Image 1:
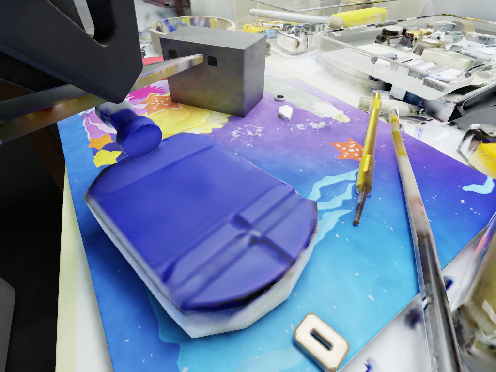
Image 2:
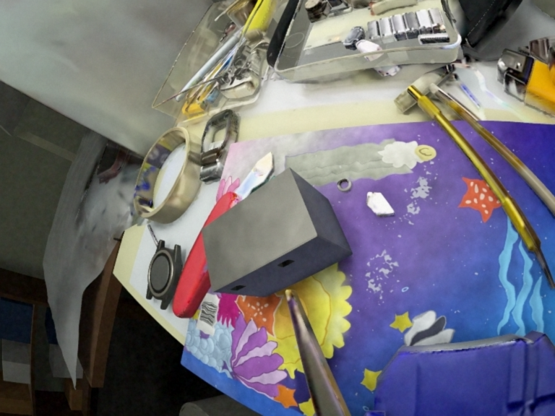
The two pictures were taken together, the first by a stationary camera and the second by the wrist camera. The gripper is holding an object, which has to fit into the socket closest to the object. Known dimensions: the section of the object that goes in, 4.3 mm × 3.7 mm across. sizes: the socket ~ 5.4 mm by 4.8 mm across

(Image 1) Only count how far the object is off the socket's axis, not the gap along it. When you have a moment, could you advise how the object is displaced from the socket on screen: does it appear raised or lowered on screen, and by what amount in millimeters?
Raised, 4 mm
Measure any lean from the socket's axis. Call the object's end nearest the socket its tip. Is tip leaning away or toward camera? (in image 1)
away
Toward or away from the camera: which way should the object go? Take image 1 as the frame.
Away from the camera
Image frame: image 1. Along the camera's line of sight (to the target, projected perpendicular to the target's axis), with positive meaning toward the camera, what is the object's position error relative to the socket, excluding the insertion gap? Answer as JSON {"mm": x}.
{"mm": 3}
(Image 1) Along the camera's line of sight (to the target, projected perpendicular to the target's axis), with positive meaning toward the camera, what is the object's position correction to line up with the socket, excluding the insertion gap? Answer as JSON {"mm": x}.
{"mm": -3}
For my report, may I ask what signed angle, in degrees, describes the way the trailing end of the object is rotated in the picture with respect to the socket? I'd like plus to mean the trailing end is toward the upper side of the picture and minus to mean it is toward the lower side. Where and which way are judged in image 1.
+5°
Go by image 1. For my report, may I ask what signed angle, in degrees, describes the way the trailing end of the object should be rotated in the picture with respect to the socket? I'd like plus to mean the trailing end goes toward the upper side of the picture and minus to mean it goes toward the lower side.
-5°
